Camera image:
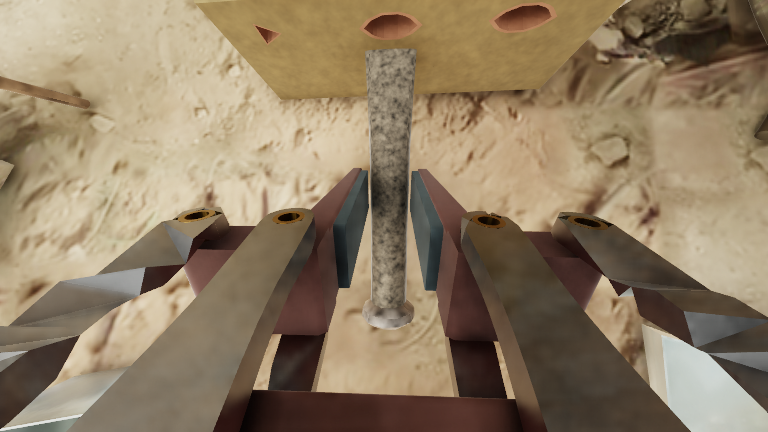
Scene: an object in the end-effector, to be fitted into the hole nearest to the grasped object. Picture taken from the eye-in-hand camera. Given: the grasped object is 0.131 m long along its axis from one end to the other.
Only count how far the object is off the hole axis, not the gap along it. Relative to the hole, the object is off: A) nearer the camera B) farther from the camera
A
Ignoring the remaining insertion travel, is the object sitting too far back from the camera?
No.
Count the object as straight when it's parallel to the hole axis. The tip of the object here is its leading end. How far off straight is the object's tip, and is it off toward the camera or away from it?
9°, toward the camera
